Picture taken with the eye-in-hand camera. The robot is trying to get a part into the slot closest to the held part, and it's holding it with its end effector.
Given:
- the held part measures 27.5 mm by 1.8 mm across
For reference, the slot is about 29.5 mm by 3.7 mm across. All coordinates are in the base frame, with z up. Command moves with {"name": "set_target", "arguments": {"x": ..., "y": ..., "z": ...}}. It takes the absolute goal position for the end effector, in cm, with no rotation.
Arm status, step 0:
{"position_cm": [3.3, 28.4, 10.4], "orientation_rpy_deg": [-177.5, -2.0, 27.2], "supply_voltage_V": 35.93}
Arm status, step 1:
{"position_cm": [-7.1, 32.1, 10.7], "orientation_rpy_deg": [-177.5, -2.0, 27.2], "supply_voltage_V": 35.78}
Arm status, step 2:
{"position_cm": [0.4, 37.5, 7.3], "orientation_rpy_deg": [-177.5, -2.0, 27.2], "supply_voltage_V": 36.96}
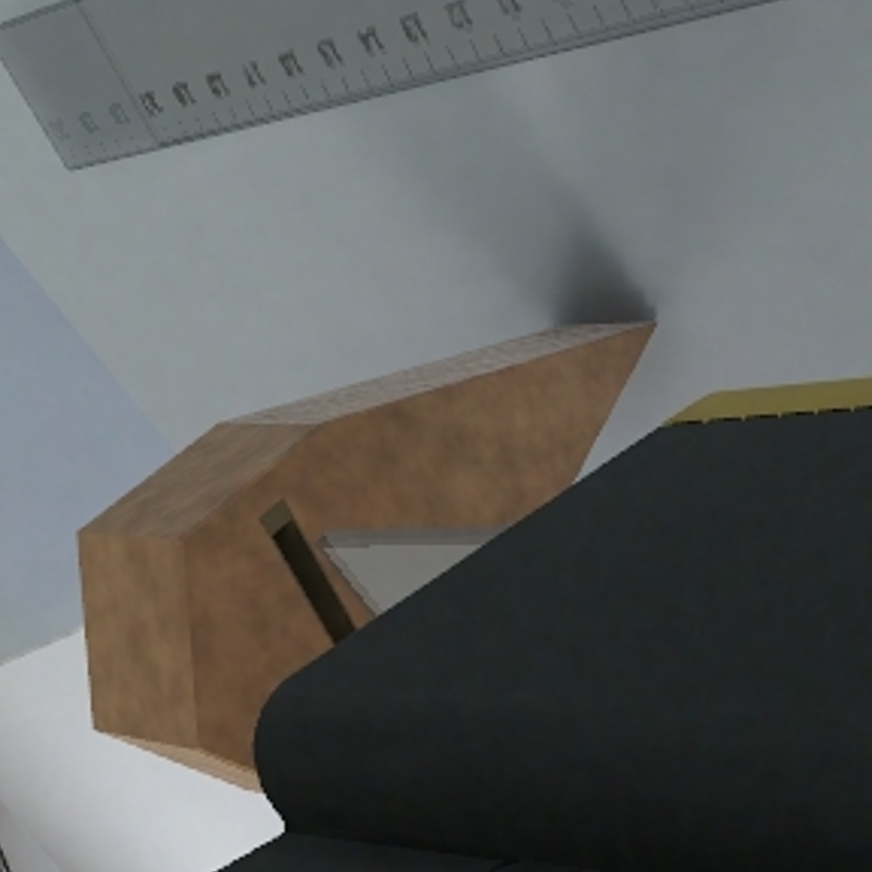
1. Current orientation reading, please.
[-177.5, -2.0, 27.2]
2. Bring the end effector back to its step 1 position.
{"name": "set_target", "arguments": {"x": -7.1, "y": 32.1, "z": 10.7}}
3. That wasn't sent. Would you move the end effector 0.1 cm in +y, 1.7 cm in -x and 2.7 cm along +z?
{"name": "set_target", "arguments": {"x": -1.3, "y": 37.6, "z": 10.0}}
